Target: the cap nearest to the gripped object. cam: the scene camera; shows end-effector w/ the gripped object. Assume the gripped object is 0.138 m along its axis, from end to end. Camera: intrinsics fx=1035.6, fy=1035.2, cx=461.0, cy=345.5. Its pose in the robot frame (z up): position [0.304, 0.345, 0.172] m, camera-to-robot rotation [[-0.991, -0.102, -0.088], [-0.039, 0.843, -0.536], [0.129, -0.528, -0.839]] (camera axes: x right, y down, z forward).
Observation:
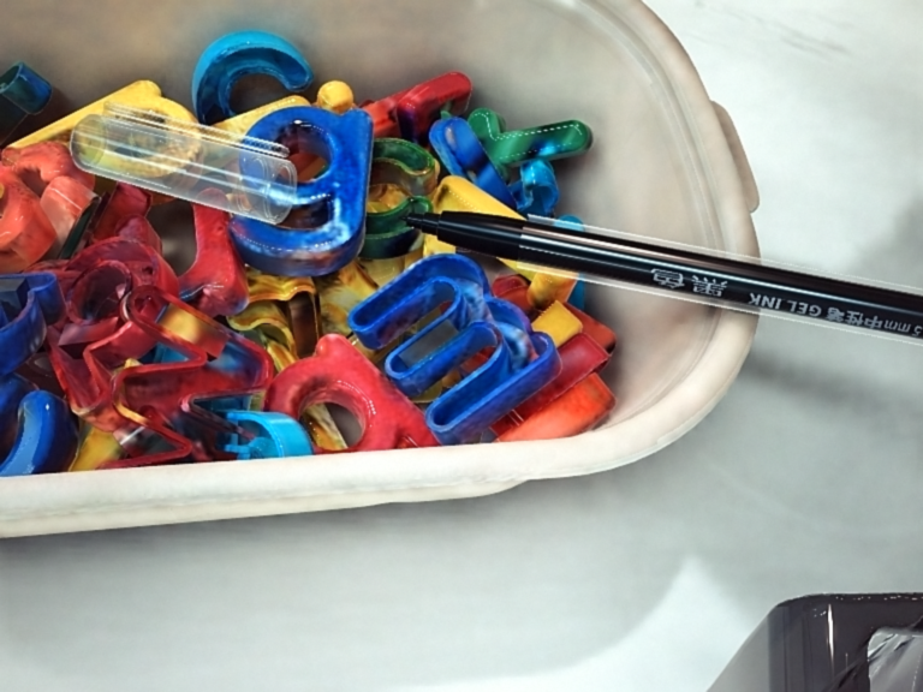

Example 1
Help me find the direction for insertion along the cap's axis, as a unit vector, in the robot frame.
[0.93, -0.31, -0.17]
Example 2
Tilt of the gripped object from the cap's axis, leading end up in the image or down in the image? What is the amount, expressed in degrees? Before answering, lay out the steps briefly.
Leading end at [396, 217]
50 mm back along its center line: [726, 280]
If it were straight, that would be at [722, 302]
The difference has a component of 22.8 px up in the image
At about 7.01 px/mm, that's 22.8 / 7.01 = 3.3 mm
Its tail end leans asin(3.3 / 50) = 4° that way, so its leading end points down in the image
Final answer: Down, 4°
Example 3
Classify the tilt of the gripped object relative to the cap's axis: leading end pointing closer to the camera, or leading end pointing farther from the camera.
Closer
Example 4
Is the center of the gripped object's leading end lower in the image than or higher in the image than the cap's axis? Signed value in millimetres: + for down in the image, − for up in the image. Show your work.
Leading end at [396, 217], cap at [282, 192]
Gap along the axis ≈ 20.2 mm
Pushed straight in, it lands at [277, 186]
Its miss has a component of 5.2 px up in the image
Scale that way ≈ 6.37 px/mm
Offset = 5.2 / 6.37 = 0.8 mm
Final answer: -0.8
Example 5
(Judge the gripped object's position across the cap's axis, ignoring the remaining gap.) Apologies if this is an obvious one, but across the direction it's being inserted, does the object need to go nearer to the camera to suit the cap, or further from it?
further
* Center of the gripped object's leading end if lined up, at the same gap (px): [399, 223]
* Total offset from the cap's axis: 2.6 mm
